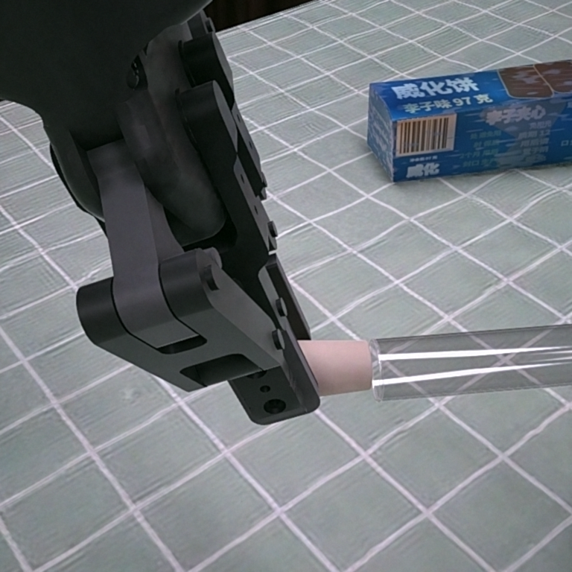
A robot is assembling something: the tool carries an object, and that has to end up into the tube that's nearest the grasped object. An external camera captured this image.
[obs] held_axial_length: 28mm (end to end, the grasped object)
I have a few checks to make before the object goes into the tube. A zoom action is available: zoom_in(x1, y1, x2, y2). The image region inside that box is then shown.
zoom_in(300, 310, 420, 430)
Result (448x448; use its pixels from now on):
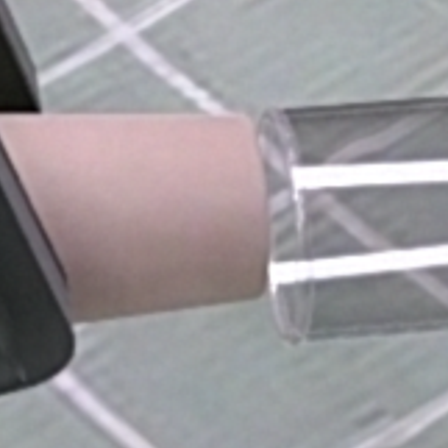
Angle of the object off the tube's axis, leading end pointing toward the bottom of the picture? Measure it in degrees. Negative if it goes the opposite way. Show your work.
Leading end at (256, 206)
10 mm back along its center line: (137, 214)
If it were straight, that would be at (138, 216)
The difference has a component of 1.4 px toward the top of the picture
At about 12.04 px/mm, that's 1.4 / 12.04 = 0.1 mm
Its back end leans asin(0.1 / 10) = 1° that way, so its leading end points toward the bottom of the picture
So: 1
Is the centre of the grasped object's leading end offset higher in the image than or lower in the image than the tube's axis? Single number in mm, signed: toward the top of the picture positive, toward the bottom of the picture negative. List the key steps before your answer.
Leading end at (256, 206), tube at (275, 227)
Gap along the axis ≈ 0.7 mm
Pushed straight in, it lands at (265, 205)
Its miss has a component of 22.3 px toward the top of the picture
Scale that way ≈ 12.12 px/mm
Offset = 22.3 / 12.12 = 1.8 mm
So: 1.8
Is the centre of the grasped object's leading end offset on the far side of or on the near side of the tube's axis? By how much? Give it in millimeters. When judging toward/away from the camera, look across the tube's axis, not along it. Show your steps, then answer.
Leading end at (256, 206), tube at (275, 227)
Gap along the axis ≈ 0.7 mm
Pushed straight in, it lands at (265, 205)
Its miss has a component of 7.8 px to the far side
Scale that way ≈ 1.91 px/mm
Offset = 7.8 / 1.91 = 4.1 mm
So: 4.1 mm to the far side
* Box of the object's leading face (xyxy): [241, 113, 272, 299]
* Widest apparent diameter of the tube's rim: 209 px
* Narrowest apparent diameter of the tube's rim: 34 px
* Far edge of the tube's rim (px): (258, 228)
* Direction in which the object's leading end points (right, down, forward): [1.00, -0.06, 0.05]
